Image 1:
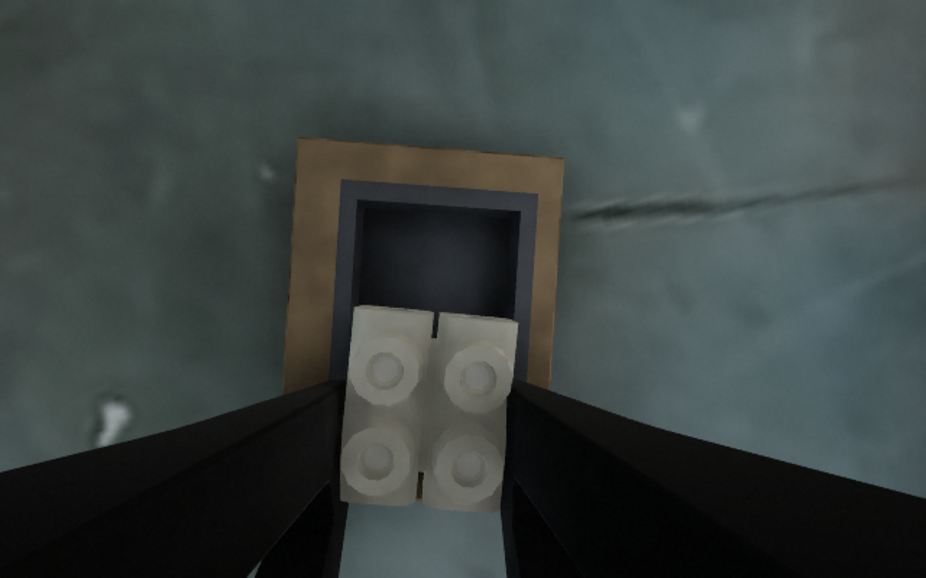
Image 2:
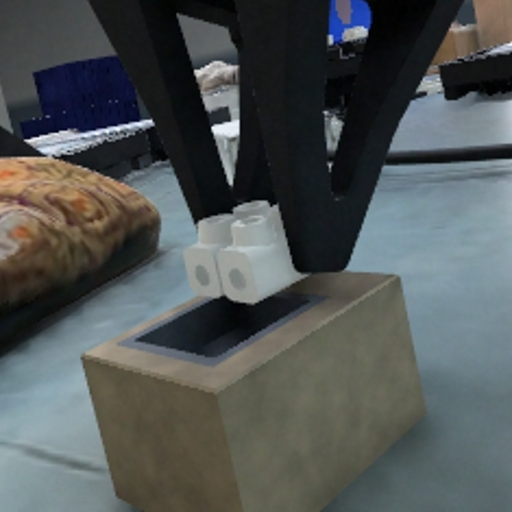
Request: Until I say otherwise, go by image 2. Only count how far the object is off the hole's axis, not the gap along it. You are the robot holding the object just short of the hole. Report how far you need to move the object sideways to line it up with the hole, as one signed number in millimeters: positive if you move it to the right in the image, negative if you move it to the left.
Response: -10.3 mm
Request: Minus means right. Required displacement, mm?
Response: 10.3 mm
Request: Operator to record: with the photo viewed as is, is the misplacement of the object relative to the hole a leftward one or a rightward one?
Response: Rightward
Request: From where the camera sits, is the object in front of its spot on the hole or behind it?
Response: behind
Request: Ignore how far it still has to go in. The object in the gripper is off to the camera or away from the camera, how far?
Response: Away from the camera, 9.2 mm.
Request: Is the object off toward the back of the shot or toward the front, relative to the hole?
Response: Toward the back
